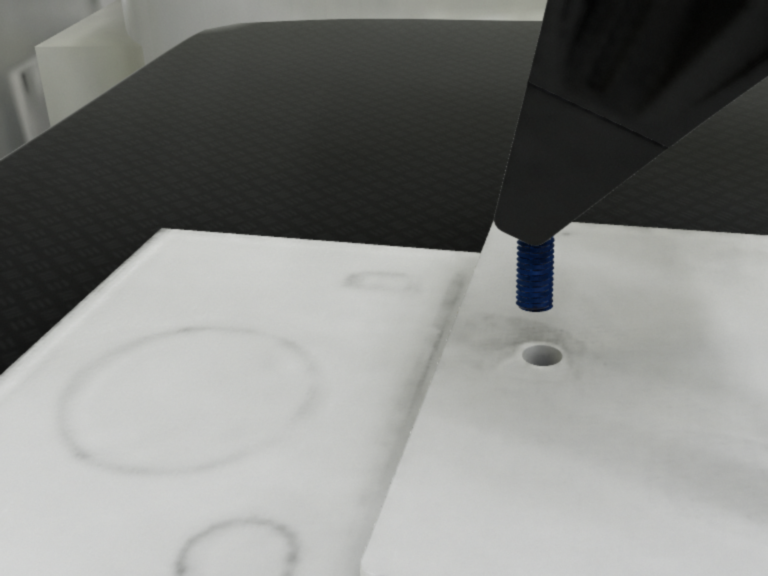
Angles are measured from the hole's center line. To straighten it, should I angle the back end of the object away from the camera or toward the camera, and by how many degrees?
Toward the camera, 7 degrees

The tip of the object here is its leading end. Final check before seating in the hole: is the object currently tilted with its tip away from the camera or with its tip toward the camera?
It is tilted with its tip 7° toward the camera.

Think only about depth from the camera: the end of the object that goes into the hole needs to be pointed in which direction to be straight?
Away from the camera

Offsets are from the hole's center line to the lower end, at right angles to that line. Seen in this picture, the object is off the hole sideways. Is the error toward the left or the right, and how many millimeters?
Toward the left, 2.2 mm

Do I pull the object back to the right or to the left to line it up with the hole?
right
